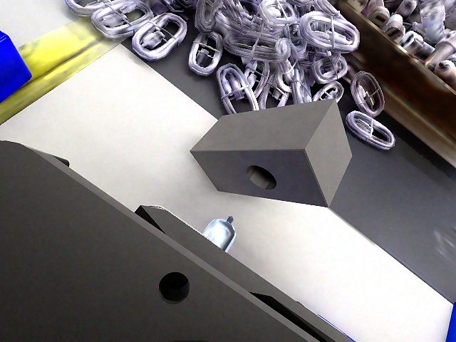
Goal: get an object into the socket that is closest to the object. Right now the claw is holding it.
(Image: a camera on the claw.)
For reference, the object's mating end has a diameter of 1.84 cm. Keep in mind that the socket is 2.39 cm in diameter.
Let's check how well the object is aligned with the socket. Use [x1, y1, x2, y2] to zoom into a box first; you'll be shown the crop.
[180, 140, 310, 270]
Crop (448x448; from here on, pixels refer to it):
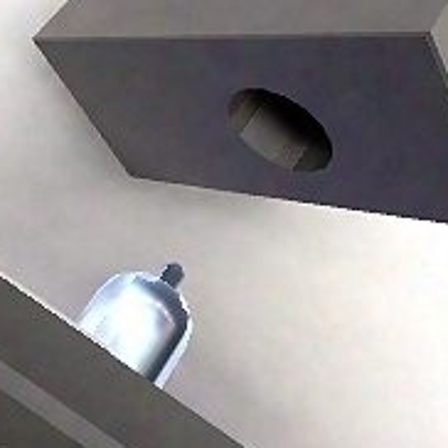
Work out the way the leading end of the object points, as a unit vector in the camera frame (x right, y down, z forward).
[0.52, -0.69, 0.50]
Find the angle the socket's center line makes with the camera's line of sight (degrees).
57.7 degrees
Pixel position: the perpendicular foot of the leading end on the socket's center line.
(181, 275)
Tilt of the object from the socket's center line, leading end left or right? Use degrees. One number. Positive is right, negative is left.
-0.7
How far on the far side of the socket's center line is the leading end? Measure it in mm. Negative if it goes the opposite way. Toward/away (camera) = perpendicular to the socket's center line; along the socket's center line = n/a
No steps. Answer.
-3
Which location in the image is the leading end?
(177, 265)
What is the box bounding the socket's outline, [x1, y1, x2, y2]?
[227, 88, 332, 172]
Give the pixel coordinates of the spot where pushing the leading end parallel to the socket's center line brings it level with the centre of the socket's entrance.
(277, 120)
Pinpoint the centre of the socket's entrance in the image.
(278, 131)
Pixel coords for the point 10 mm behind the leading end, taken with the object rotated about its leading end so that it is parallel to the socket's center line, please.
(147, 309)
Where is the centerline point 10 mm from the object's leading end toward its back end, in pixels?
(148, 309)
